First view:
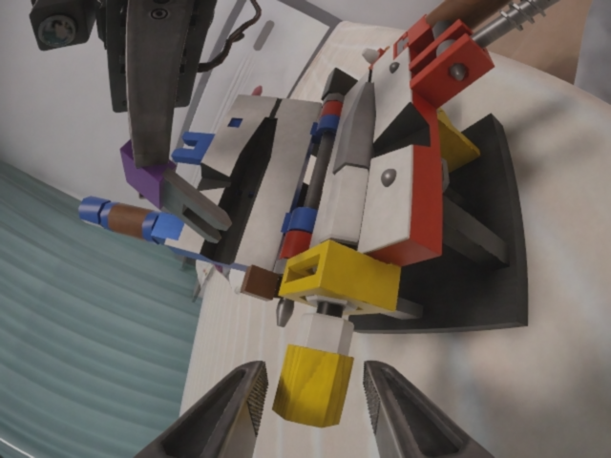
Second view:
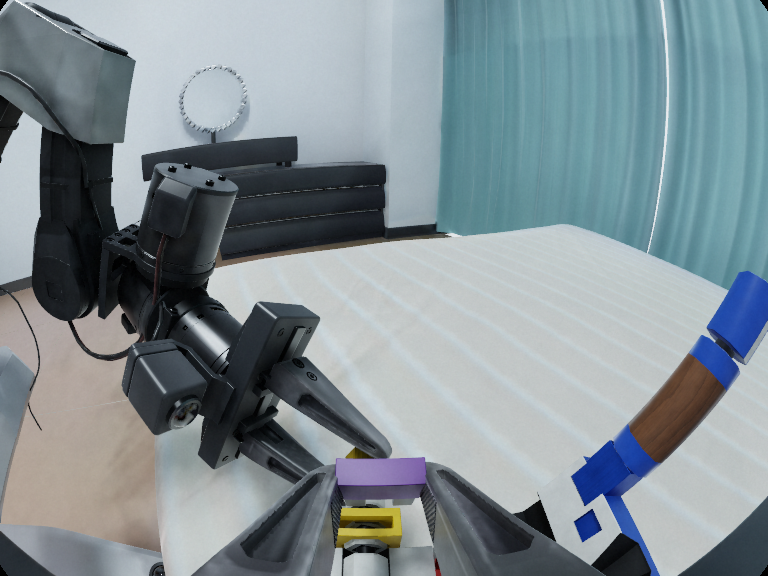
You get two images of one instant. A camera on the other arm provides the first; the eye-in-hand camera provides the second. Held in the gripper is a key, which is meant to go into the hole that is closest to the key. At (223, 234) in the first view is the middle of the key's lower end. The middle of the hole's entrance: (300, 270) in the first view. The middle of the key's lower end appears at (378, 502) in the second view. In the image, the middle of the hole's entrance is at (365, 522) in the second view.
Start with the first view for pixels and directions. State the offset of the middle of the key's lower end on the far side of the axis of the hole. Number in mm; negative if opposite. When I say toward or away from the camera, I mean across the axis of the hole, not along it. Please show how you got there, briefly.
The first view: leading end at (223, 234), hole at (300, 270)
The second view: leading end at (378, 502), hole at (365, 522)
Let g be the gap along the axis, d the offset away from the first view's camera, and s the offset downward in the first view
s ≈ -1.9 mm
In the first view it looks 27.9 mm out along the axis: 0.93 g + 0.36 d = 27.9
In the second view it looks 5.3 mm across the axis (right is positive): 0.94 d + 0.33 s = 5.3
Solving: g = 27.6 mm, d = 6.3 mm
So: 6.3
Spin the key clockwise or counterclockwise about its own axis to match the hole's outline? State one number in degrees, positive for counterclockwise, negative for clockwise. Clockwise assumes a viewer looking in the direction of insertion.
0
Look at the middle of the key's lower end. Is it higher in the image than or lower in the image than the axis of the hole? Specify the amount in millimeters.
Higher, 1.9 mm
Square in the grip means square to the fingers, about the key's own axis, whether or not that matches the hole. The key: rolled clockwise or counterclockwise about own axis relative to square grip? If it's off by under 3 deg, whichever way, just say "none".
none
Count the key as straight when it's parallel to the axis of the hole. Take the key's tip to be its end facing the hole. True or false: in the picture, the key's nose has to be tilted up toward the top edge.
True
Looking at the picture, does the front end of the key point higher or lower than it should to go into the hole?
lower
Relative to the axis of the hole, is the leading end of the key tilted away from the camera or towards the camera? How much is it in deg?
Towards, 4 deg
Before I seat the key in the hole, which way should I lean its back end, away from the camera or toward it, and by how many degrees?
Toward the camera, by 4 degrees.
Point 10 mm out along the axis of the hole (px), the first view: (273, 260)
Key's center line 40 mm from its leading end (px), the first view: (135, 163)
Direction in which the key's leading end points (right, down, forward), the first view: [0.77, 0.60, 0.21]
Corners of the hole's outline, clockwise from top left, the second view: (337, 515), (392, 516), (393, 528), (337, 527)
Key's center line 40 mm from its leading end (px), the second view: (380, 474)
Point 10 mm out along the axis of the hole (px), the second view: (364, 513)
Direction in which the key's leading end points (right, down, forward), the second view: [-0.03, 0.76, 0.65]
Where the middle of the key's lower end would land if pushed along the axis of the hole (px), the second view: (377, 529)
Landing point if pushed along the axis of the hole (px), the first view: (296, 262)
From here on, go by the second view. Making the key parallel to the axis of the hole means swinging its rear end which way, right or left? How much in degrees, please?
0 deg
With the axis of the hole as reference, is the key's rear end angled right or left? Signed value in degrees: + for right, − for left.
0
